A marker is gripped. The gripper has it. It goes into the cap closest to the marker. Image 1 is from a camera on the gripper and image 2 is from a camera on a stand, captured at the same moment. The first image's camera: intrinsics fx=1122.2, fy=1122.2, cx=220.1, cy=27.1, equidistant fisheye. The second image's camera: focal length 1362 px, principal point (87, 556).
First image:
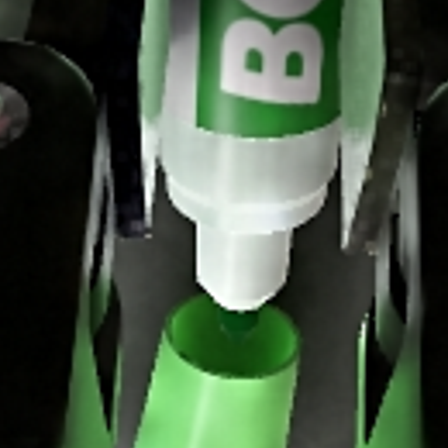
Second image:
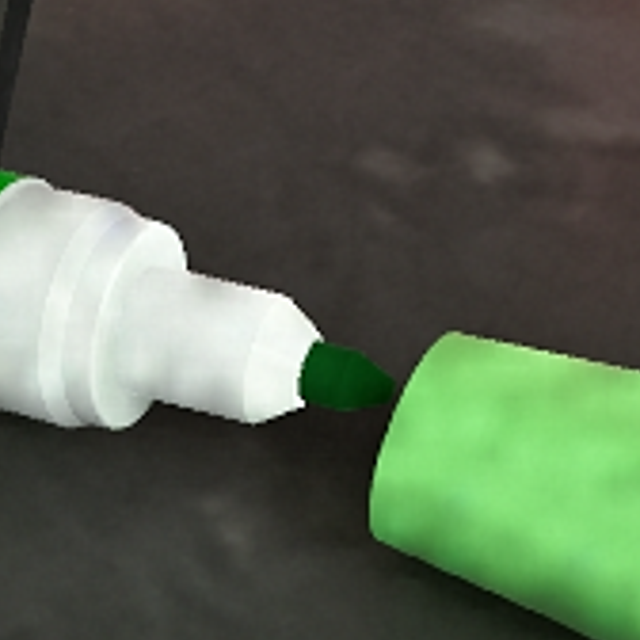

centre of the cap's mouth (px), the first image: (233, 333)
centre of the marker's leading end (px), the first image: (237, 339)
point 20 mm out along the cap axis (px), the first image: (262, 181)
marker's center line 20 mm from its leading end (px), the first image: (246, 181)
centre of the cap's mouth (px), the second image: (417, 438)
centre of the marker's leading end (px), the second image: (392, 391)
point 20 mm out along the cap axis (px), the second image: (172, 355)
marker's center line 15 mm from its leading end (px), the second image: (193, 341)
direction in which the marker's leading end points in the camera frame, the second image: [0.87, 0.29, -0.39]
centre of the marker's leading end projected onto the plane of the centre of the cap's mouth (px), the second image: (420, 400)
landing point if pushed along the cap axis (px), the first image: (234, 354)
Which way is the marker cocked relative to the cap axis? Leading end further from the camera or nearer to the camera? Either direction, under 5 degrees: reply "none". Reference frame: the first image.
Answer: none
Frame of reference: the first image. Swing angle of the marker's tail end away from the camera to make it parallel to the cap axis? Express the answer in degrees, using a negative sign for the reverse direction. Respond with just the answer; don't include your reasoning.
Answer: 1
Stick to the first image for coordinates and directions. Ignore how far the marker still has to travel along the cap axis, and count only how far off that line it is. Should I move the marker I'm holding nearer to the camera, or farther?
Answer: I should move it farther.
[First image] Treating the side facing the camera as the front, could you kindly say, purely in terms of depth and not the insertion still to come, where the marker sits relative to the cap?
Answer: In front of it
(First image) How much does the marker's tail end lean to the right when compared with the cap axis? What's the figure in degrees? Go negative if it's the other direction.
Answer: -6
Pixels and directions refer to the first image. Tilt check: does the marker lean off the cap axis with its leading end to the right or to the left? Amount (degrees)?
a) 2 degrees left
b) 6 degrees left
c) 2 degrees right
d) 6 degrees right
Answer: d
